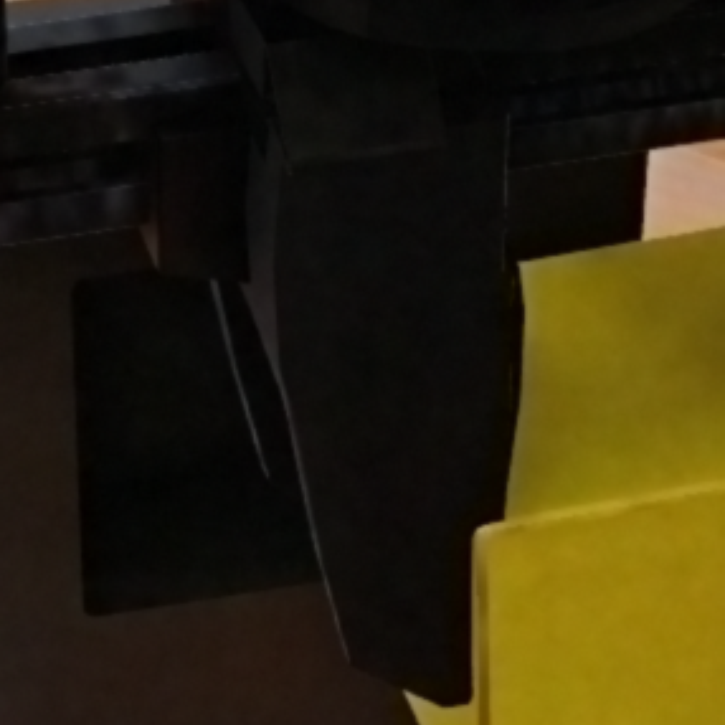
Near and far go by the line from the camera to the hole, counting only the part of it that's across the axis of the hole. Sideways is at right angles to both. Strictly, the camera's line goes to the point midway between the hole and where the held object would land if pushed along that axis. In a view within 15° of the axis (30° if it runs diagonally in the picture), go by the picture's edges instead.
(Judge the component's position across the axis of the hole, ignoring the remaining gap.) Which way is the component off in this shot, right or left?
It's off to the right.
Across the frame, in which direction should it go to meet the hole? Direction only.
left
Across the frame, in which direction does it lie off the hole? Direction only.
right
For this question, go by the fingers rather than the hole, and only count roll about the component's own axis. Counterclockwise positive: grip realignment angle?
-2°
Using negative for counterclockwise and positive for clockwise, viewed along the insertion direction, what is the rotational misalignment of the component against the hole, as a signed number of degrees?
-2°
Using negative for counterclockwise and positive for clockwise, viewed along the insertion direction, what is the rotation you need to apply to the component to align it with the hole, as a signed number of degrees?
+2°
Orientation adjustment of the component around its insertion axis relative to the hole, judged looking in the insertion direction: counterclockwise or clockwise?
clockwise
